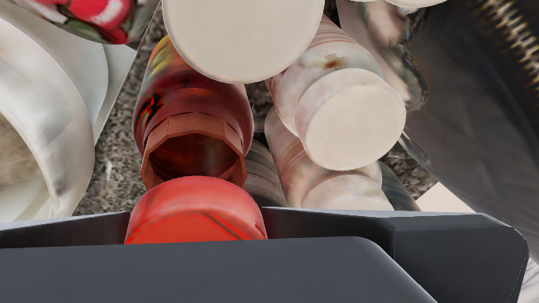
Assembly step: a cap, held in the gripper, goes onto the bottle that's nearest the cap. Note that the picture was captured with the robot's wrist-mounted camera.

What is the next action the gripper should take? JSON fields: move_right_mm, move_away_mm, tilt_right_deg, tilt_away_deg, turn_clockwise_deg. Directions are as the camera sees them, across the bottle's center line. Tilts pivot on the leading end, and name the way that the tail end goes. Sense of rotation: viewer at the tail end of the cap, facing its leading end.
{"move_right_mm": -0.8, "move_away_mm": -8.1, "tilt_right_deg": 0, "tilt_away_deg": 3, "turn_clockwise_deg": 0}
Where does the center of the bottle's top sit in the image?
(194, 175)
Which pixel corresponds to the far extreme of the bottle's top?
(194, 213)
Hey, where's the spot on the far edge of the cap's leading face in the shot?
(197, 272)
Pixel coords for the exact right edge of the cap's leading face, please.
(262, 227)
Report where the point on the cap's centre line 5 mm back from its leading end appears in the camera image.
(196, 238)
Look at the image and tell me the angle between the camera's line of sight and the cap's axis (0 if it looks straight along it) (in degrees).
44
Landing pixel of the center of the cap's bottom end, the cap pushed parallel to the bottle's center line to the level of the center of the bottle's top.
(196, 191)
